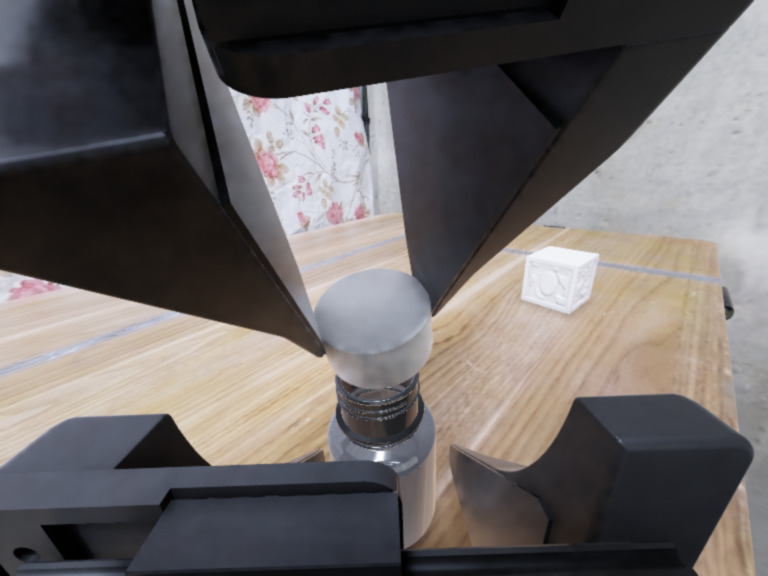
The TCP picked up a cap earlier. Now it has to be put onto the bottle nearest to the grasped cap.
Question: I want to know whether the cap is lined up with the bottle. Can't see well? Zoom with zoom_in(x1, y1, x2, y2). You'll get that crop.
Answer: zoom_in(290, 260, 500, 470)
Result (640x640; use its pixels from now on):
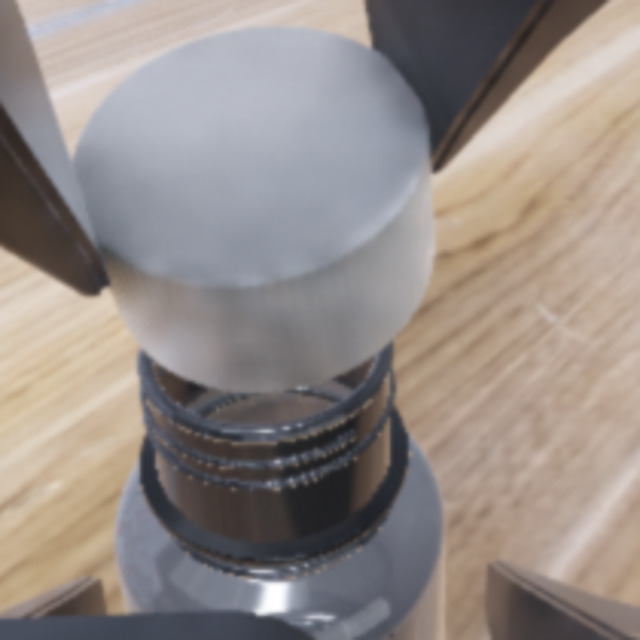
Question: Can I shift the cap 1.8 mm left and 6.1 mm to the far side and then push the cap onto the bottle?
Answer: No. Tilt the cap's top 5 degrees right and 18 degrees to the far side, pivoting on its leading end. Then make that move, and push it straight on.
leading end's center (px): (272, 247)
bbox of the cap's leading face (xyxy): [114, 134, 434, 394]
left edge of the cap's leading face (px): (114, 271)
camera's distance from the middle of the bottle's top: 12.3 cm
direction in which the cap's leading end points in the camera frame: [0.13, 0.74, 0.65]
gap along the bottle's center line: 17.8 mm
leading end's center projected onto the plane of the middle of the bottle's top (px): (281, 369)
